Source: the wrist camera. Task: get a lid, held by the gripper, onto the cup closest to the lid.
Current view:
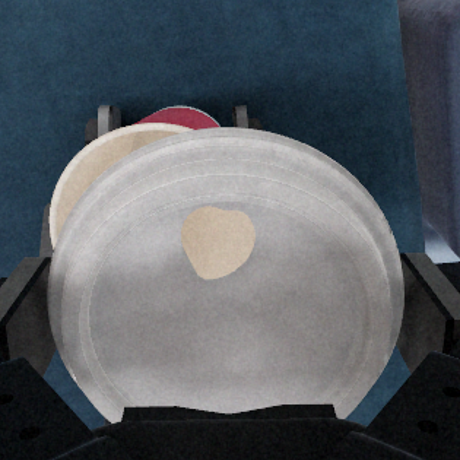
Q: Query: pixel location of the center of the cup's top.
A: x=158, y=232

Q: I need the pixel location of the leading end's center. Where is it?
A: x=226, y=299

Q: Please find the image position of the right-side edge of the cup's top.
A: x=266, y=249

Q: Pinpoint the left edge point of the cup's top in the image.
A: x=47, y=214

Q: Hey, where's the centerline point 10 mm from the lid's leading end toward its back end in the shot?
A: x=226, y=321

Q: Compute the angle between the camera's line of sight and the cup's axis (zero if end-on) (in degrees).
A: 22.7°

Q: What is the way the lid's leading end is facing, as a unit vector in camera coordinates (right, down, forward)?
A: [-0.02, -0.34, 0.94]

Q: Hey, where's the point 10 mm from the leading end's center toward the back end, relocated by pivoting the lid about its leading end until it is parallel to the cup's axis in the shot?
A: x=226, y=321

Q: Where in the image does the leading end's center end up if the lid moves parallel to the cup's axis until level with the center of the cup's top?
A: x=227, y=197

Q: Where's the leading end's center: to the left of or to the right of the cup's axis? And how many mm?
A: right, 22.3 mm

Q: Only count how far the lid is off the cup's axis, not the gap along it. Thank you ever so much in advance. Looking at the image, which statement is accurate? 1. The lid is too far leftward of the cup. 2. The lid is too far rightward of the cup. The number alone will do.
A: 2

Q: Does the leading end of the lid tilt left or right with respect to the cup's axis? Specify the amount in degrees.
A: left, 0.7°

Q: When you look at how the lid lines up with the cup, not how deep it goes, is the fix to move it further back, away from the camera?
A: Yes

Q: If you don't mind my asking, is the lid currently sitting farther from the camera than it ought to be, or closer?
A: closer

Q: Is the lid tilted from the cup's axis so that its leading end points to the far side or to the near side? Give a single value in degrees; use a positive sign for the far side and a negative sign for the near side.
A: -0.2
